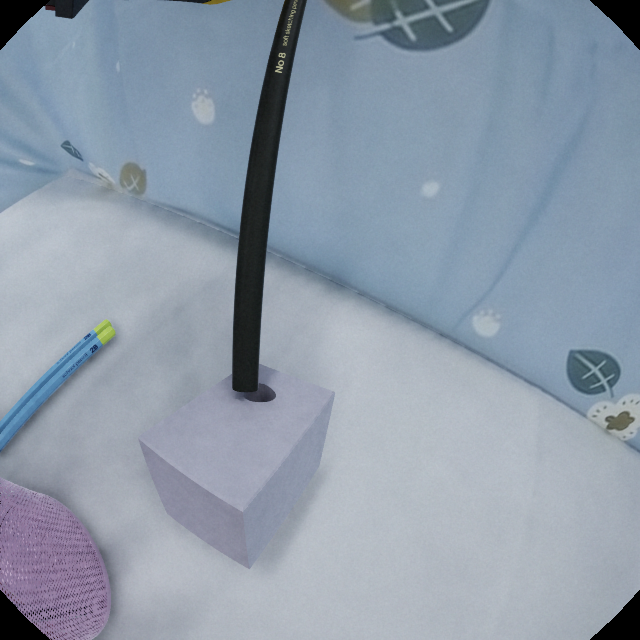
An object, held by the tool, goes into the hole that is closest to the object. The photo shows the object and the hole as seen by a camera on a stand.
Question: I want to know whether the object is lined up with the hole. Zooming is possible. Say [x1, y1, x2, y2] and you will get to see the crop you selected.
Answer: [180, 270, 340, 430]
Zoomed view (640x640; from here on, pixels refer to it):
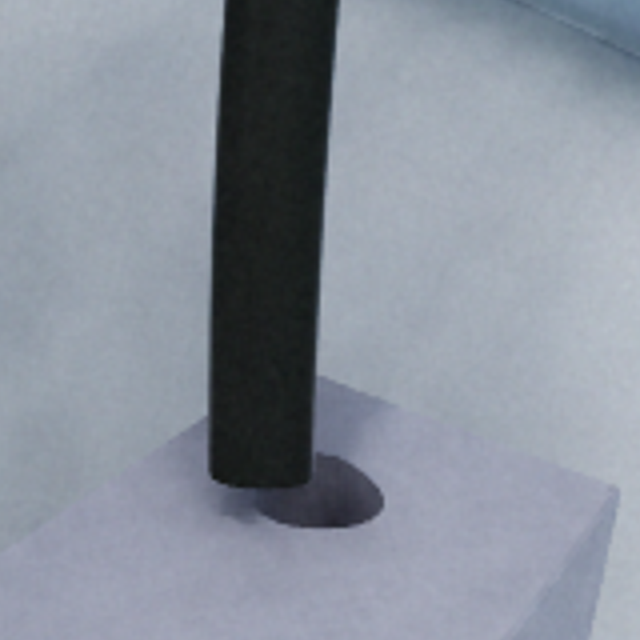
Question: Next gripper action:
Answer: Tilt the object's back end 10.2° closer to the camera, pivoting on its leading end. Move the object 4.1 mm right and 2.1 mm farther from the camera. Then slide it straight in.
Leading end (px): (260, 468)
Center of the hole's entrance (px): (318, 491)
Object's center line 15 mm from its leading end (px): (266, 256)
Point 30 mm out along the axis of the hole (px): (344, 86)
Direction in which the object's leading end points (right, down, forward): [-0.10, 0.98, 0.19]
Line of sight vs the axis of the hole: 53.7°
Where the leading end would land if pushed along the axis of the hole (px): (260, 506)
